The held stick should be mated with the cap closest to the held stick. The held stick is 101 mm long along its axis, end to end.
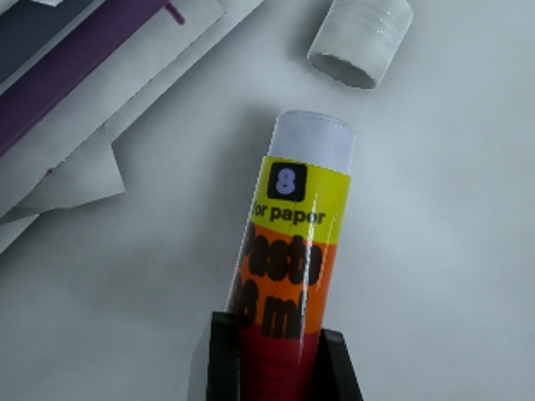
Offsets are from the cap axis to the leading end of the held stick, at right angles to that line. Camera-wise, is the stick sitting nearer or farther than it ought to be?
nearer
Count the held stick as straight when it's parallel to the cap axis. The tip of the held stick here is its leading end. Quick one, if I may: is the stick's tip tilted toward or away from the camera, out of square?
Away
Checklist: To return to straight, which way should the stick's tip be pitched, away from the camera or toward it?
The tip should be pitched 5.8° toward the camera.
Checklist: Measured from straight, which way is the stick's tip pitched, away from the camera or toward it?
The tip is pitched 5.8° away from the camera.
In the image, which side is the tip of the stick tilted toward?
Left
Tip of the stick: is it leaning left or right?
Left.
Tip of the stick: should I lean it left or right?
Right.
